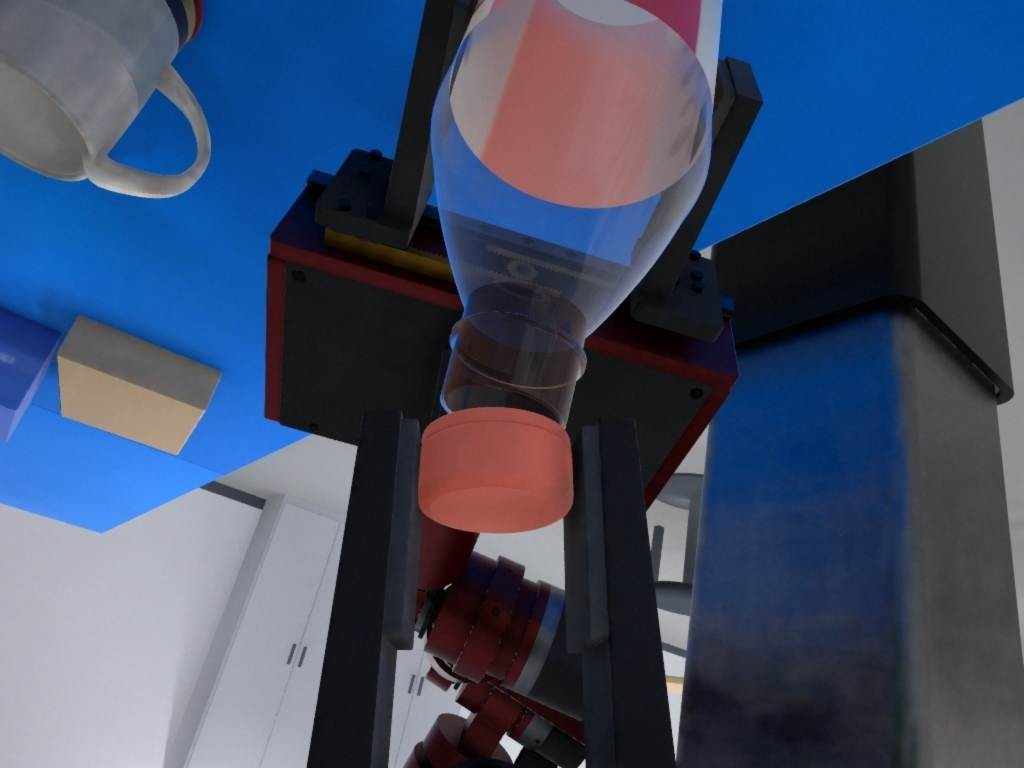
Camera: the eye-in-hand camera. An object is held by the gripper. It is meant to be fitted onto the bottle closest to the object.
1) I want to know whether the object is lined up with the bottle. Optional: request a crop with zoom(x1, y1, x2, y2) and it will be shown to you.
zoom(360, 310, 630, 580)
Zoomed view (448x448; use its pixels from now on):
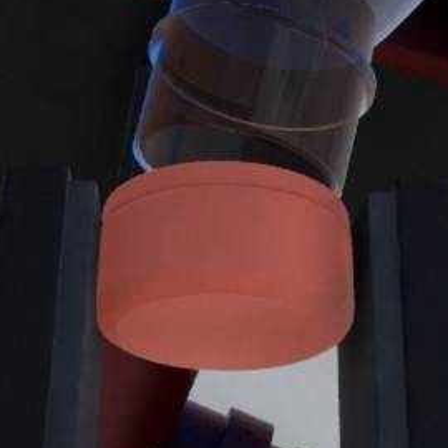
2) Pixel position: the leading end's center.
(226,216)
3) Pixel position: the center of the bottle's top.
(236,172)
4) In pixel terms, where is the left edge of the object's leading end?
(102,208)
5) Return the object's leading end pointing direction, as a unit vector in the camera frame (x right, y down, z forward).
[0.01, -0.86, 0.51]
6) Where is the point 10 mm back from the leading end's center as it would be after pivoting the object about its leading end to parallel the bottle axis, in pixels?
(207,294)
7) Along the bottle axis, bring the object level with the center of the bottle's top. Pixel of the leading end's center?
(232,187)
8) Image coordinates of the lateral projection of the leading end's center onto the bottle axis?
(229,202)
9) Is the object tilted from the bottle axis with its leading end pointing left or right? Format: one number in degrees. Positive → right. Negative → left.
-11.0
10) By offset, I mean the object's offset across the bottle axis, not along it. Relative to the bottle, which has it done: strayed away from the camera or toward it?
away
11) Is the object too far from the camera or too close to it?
Too far from the camera, by 4.8 mm.
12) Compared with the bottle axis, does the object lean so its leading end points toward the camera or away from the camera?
Away
